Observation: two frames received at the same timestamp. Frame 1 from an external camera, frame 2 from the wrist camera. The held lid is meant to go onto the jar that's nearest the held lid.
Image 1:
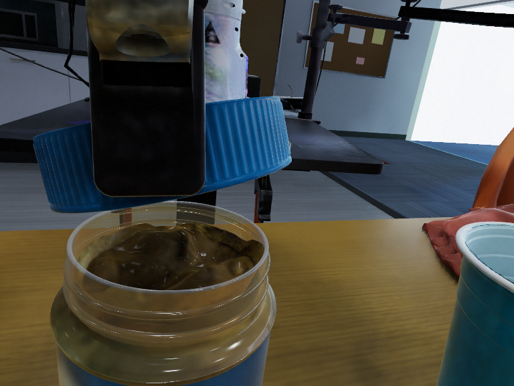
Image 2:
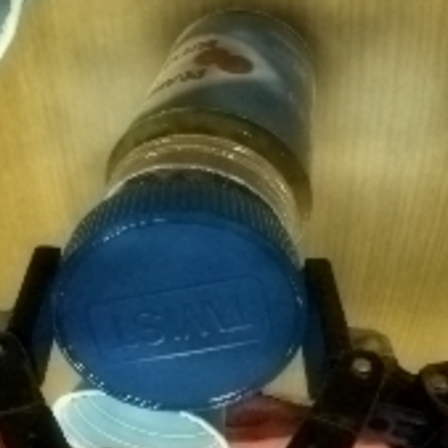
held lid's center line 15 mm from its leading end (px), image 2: [178, 315]
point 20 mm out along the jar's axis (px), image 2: [177, 286]
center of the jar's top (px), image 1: [174, 235]
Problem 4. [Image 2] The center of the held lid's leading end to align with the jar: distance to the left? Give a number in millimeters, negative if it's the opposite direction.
0.6
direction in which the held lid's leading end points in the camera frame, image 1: [0.17, 0.97, 0.19]
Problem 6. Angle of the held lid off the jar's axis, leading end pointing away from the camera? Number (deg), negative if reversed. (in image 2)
16
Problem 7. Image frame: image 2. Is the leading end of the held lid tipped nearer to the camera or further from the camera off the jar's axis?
further
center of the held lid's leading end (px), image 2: [179, 287]
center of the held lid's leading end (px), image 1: [178, 179]
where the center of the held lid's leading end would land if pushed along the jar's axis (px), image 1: [176, 234]
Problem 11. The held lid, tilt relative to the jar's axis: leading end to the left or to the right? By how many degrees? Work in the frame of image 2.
left, 8°
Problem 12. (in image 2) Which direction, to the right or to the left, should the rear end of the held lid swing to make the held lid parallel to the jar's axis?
left
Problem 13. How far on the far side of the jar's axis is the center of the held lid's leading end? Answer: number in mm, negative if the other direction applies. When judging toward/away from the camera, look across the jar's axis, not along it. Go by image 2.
0.5
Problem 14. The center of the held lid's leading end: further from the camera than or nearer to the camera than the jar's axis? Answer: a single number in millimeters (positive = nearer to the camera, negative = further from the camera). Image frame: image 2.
-0.5
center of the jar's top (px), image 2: [191, 243]
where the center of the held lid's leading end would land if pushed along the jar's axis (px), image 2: [193, 244]
